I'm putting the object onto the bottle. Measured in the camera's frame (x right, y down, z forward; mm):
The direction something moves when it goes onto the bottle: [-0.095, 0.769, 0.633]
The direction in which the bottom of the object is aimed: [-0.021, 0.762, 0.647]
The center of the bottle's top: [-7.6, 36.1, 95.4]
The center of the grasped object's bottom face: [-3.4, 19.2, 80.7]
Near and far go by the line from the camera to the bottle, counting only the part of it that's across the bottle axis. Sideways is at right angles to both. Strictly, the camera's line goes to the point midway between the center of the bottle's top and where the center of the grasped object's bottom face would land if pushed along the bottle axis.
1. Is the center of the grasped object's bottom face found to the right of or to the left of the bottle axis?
Right
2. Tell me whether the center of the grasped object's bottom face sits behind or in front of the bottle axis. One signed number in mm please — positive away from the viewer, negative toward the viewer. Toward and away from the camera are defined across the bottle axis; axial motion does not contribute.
-1
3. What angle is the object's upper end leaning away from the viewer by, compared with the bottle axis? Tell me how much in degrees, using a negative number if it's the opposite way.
-1
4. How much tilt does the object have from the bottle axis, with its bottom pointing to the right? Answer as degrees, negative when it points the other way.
4
